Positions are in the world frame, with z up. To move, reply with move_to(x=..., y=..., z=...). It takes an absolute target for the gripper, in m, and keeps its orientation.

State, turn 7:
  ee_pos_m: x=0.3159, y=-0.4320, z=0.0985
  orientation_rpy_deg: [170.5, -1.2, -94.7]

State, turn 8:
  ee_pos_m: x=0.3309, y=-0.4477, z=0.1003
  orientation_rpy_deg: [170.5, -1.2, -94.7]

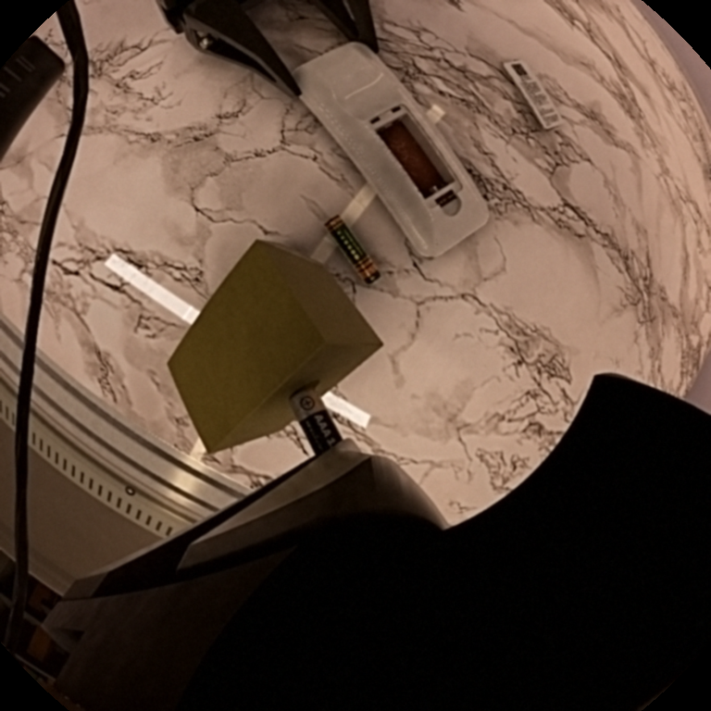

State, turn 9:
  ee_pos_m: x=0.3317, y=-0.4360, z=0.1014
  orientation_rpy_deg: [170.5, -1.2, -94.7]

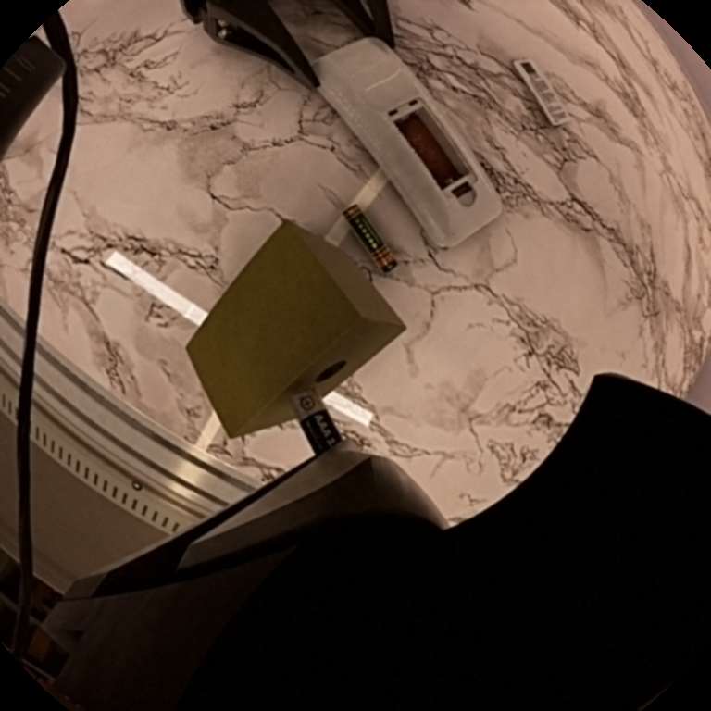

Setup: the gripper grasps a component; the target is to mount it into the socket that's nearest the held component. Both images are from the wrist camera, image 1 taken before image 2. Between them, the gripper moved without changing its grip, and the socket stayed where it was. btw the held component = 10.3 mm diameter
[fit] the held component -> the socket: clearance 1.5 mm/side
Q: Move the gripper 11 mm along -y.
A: move_to(x=0.3317, y=-0.4470, z=0.1014)
